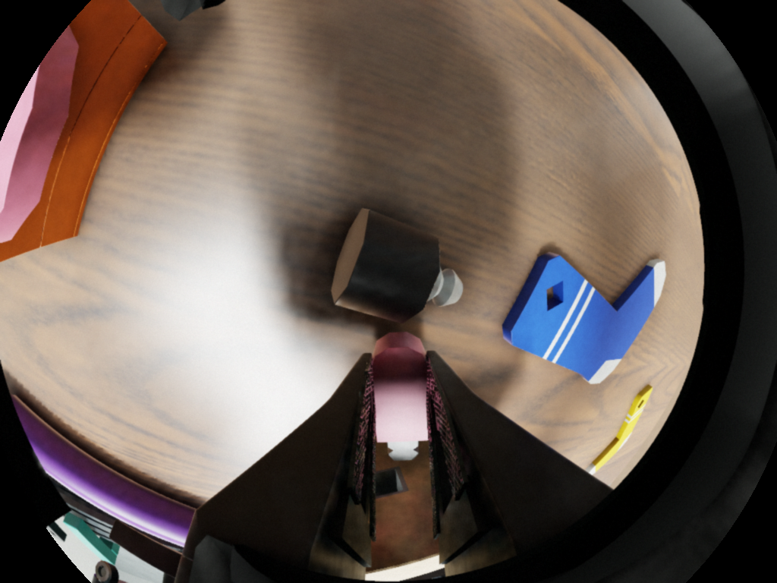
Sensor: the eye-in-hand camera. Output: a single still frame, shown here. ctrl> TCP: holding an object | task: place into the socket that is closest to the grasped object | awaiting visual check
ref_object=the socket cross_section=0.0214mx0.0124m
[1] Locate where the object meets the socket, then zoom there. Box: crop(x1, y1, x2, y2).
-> crop(270, 343, 510, 583)
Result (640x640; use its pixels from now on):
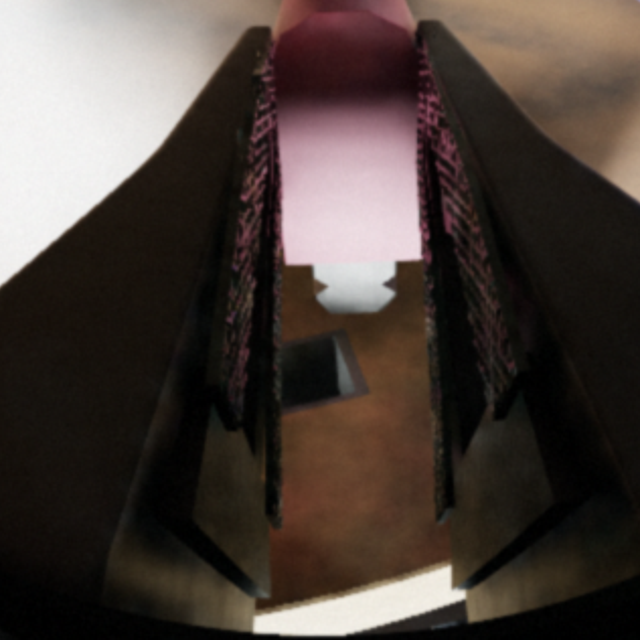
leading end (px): [356, 302]
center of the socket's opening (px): [282, 377]
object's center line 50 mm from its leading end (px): [344, 51]
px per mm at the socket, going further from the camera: 4.8
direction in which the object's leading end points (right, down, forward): [0.06, 0.95, 0.30]
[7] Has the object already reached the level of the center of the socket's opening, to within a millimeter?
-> no
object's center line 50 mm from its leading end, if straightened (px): [346, 59]
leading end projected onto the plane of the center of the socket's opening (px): [357, 336]
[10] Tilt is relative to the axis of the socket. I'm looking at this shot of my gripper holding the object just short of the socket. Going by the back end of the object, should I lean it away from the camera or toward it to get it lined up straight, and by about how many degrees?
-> Toward the camera, 2°
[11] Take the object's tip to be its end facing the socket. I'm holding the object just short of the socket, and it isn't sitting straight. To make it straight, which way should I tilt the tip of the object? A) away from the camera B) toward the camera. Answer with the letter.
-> A
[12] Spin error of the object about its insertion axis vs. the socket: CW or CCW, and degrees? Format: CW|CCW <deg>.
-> CW 16
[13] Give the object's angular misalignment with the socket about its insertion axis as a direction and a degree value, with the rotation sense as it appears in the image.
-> clockwise 16 deg
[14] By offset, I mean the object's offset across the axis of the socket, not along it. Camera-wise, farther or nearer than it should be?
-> Farther
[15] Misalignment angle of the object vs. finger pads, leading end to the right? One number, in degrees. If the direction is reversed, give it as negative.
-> +1
